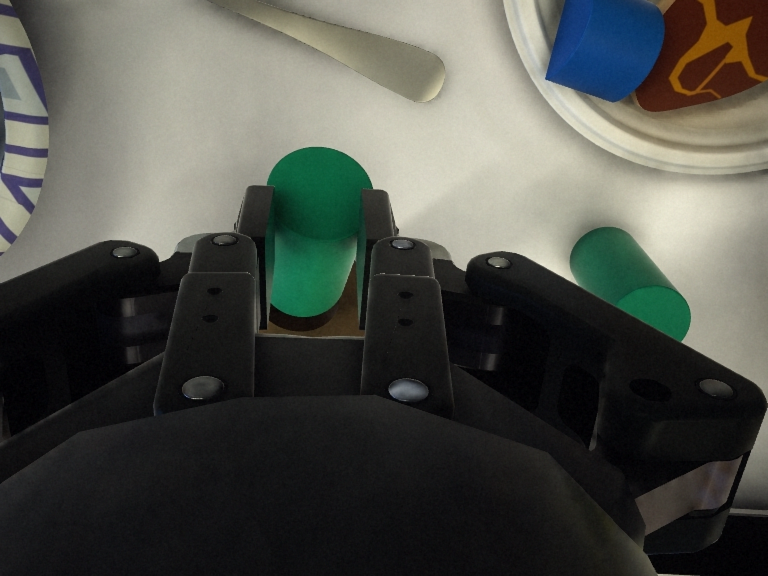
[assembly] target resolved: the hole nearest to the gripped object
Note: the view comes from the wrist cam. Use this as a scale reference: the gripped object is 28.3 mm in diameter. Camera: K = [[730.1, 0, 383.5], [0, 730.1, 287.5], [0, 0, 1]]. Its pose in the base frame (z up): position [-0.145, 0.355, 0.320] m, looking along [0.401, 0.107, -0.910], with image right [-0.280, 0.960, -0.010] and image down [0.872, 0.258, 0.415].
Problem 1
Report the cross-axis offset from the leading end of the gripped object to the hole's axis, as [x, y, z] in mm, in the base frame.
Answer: [0.2, -0.3, 0.3]

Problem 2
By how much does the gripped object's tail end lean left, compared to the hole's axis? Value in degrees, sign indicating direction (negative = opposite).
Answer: 1

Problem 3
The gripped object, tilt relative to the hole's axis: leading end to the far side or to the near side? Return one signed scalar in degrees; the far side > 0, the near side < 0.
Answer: 13

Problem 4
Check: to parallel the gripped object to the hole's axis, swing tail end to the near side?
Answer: no

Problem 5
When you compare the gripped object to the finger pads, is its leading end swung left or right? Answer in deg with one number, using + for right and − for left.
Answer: -5

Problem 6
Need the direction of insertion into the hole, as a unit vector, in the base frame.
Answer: [0.87, 0.00, -0.50]

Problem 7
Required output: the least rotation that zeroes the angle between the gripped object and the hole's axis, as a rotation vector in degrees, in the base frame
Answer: [0, -13, -1]

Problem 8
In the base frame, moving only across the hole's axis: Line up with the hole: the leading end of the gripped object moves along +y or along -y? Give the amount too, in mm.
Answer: 0 mm

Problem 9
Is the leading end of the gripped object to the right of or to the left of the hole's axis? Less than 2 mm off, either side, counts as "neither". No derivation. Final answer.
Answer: neither

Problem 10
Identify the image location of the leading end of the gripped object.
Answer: (302, 277)

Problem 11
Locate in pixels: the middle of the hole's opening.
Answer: (297, 294)

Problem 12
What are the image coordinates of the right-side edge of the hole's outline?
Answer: (338, 305)

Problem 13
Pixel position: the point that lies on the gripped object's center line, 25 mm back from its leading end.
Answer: (309, 246)

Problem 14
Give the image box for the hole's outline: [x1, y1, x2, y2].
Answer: [254, 260, 339, 331]

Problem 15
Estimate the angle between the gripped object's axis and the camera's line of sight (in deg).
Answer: 23

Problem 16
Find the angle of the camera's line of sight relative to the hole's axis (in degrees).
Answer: 34

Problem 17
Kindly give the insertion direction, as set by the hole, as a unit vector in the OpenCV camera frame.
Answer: [-0.24, 0.55, 0.80]

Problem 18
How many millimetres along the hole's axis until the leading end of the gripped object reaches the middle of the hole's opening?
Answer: 10 mm

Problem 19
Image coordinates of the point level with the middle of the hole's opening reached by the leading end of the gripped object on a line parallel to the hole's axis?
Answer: (298, 294)

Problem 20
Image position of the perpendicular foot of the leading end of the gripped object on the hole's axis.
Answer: (301, 278)
